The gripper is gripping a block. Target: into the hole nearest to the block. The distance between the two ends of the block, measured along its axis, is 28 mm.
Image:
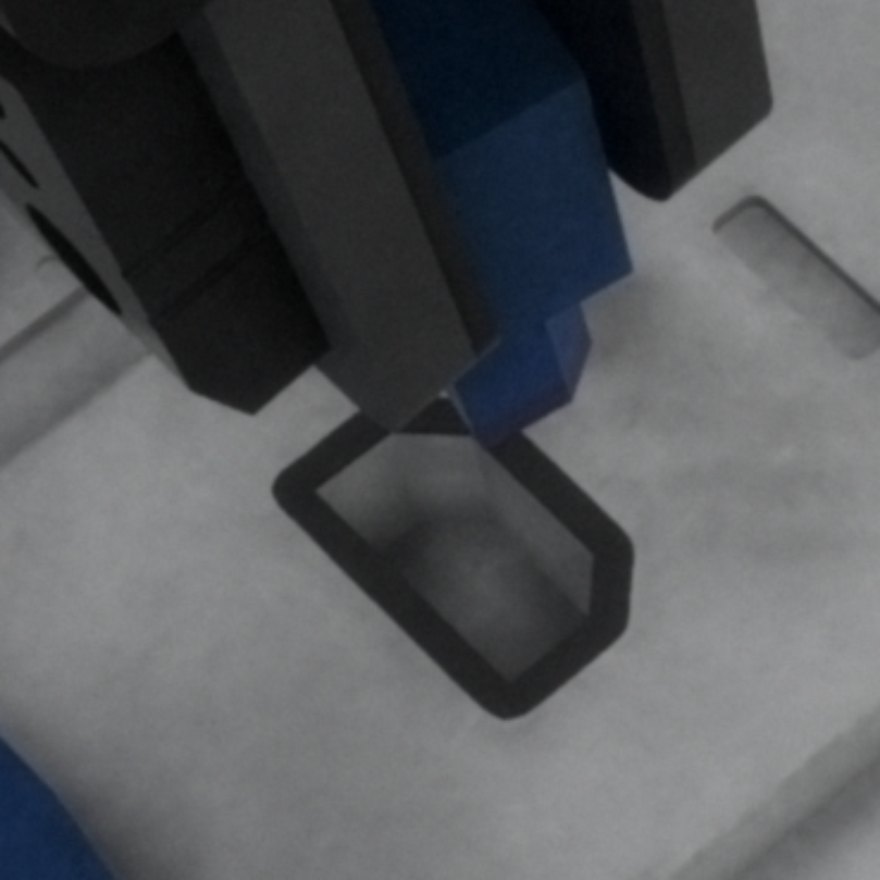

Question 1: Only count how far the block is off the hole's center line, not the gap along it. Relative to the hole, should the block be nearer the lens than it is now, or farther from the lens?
Farther
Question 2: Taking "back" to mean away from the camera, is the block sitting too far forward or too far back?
too far forward
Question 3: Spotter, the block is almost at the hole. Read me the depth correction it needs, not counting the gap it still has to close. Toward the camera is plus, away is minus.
-2.1 mm
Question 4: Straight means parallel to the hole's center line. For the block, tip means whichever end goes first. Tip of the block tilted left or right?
Right
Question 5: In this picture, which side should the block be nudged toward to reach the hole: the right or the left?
It should be nudged toward the left.
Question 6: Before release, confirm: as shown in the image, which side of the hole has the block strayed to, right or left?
Right
